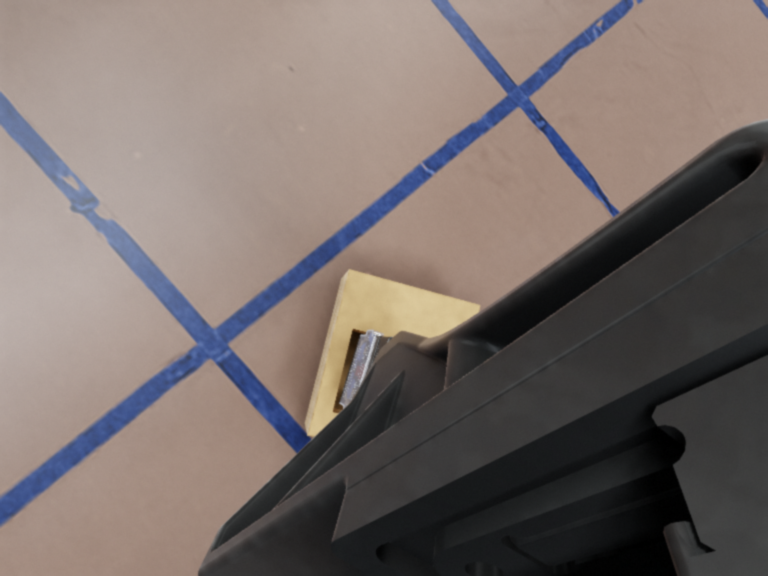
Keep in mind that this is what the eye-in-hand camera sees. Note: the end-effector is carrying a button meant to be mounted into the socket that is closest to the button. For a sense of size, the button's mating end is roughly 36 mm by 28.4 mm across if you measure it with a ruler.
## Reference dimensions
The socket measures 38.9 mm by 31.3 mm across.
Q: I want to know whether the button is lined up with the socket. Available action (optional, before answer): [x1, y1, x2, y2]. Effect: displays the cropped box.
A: [270, 300, 450, 480]
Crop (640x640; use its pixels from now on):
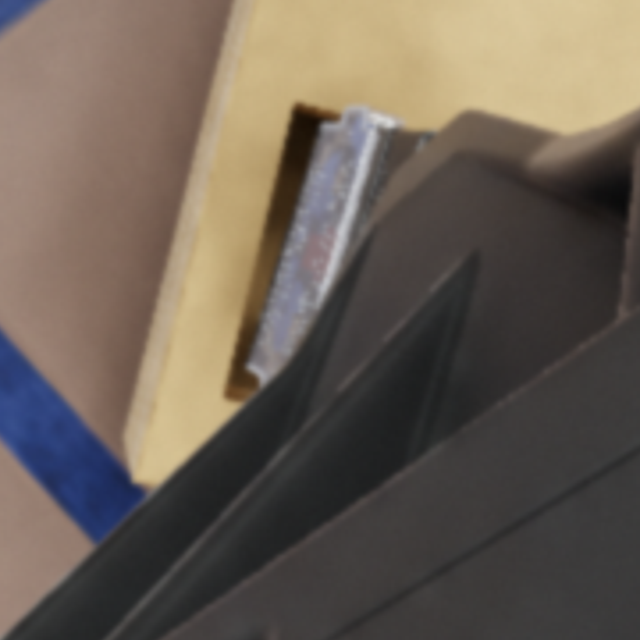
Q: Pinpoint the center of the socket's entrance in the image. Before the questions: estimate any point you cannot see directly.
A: (373, 273)
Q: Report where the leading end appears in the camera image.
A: (383, 272)
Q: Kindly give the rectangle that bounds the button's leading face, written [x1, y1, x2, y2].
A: [240, 112, 515, 431]
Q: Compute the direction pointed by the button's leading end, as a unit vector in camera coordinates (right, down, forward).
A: [-0.34, 0.10, 0.94]
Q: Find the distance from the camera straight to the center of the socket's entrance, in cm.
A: 20.0 cm
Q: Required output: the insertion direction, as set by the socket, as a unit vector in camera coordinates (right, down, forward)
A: [-0.22, 0.13, 0.97]
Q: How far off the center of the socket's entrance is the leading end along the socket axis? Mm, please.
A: Can't tell exactly from nearly end-on: roughly 0 to 18 mm. A look from the side would help.
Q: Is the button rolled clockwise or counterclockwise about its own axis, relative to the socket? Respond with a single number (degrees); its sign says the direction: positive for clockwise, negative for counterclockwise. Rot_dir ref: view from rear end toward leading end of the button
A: 4
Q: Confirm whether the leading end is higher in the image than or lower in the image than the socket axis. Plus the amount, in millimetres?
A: higher, 0.5 mm
